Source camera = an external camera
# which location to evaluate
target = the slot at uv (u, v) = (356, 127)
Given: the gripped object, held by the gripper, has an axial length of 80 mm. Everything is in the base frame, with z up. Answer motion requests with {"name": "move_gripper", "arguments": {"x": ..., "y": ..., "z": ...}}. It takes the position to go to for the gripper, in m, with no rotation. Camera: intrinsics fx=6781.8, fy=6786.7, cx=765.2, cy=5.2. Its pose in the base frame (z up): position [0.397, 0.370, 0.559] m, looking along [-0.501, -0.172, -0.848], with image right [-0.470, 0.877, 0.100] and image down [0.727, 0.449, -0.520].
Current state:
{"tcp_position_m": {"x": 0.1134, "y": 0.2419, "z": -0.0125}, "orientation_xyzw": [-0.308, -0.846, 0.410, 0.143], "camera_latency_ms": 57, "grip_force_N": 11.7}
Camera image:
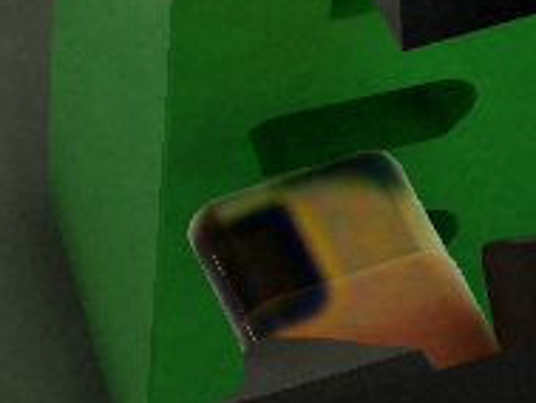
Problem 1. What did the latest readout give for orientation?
[-0.308, -0.846, 0.410, 0.143]

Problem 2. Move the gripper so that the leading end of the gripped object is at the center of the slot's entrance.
{"name": "move_gripper", "arguments": {"x": 0.1019, "y": 0.2429, "z": -0.0143}}

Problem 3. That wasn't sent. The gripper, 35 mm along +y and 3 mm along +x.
{"name": "move_gripper", "arguments": {"x": 0.1164, "y": 0.2769, "z": -0.0125}}
